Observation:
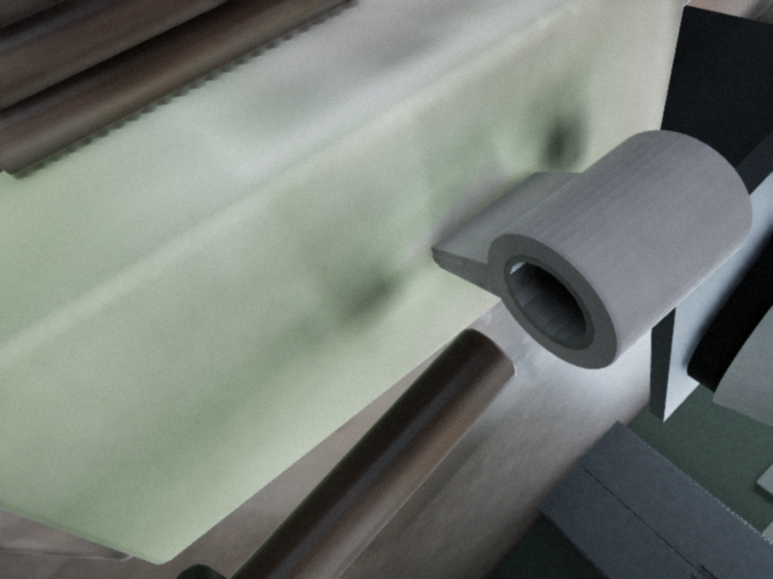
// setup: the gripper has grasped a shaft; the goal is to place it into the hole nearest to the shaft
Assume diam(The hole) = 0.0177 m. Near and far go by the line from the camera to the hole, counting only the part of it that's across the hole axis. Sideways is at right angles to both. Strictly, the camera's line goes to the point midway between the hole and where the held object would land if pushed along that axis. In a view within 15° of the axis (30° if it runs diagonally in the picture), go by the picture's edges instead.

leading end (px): (491, 349)
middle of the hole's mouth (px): (545, 303)
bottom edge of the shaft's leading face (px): (518, 374)
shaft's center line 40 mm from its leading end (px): (327, 529)
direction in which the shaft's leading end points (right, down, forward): [0.69, -0.69, 0.22]
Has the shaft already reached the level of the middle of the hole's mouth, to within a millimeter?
no
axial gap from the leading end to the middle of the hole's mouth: 14.0 mm
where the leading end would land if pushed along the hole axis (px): (547, 304)
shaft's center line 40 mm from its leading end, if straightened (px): (303, 504)
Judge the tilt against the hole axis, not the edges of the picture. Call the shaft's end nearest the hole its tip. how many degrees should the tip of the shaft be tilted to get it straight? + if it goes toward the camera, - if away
-5°
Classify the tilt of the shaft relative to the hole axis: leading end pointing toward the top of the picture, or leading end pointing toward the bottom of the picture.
up
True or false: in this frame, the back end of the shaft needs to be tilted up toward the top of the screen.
True
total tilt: 9°
